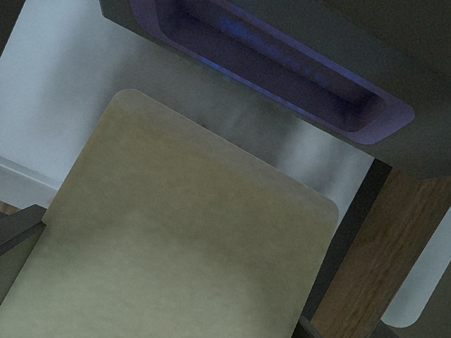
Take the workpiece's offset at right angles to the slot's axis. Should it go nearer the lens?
Yes

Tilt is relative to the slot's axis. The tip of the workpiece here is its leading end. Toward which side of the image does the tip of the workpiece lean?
Right

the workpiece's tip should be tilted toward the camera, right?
no

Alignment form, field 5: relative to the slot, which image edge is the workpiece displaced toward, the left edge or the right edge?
Right edge

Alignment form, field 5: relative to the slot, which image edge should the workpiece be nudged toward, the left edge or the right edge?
Left edge
